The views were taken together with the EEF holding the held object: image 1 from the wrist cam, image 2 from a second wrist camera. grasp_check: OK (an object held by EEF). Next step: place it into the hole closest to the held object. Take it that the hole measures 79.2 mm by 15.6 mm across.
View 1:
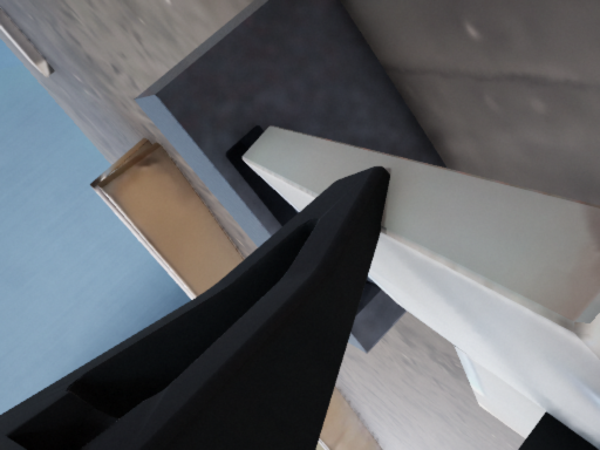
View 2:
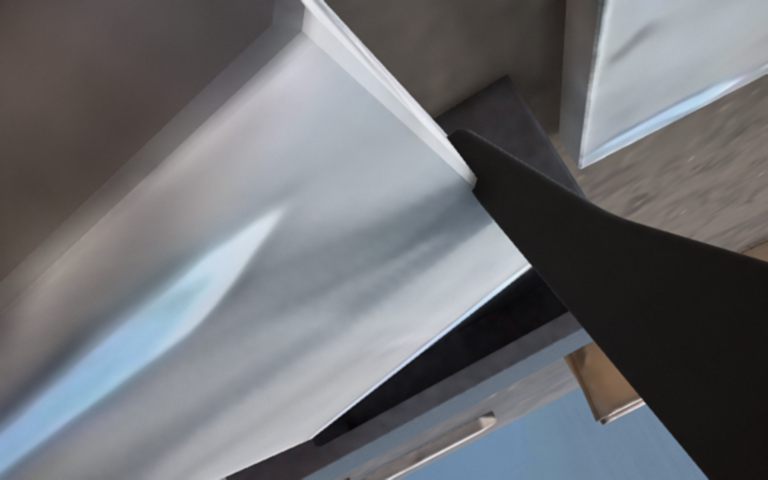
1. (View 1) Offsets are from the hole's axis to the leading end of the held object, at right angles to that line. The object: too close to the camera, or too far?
Too far

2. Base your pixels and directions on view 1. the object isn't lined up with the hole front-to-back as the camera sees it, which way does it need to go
forward, toward the camera

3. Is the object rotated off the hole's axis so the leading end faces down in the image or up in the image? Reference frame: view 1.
Up

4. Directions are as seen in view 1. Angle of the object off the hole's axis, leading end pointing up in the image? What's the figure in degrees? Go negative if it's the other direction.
+5.7

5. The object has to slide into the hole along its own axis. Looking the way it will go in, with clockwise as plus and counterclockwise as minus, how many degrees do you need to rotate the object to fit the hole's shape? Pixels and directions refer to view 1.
+8.2°

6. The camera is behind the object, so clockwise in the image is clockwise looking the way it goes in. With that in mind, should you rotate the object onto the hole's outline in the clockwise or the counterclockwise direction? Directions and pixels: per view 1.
Rotate it in the clockwise direction.

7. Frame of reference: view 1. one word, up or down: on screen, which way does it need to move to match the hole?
down

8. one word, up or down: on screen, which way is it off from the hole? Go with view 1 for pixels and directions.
up

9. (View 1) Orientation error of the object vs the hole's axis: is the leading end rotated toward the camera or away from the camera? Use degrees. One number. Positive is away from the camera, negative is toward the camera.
+6.7

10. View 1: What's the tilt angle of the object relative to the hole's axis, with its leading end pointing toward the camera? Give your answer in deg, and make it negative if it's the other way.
-6.7
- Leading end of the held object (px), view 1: (336, 218)
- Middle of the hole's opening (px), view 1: (309, 225)
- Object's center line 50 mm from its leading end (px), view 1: (401, 253)
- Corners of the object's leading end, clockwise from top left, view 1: (270, 123), (421, 271), (395, 302), (240, 157)
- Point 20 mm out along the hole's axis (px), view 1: (336, 234)
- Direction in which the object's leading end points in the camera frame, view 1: [-0.29, -0.20, 0.94]
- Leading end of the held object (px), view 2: (408, 327)
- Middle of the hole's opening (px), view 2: (430, 353)
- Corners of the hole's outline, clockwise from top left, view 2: (294, 396), (548, 253), (579, 305), (316, 449)
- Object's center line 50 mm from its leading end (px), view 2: (340, 334)
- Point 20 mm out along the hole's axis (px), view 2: (408, 345)
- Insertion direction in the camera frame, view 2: [0.32, 0.23, 0.92]
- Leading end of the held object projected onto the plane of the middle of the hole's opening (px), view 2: (420, 332)
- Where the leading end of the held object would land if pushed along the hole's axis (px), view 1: (321, 214)
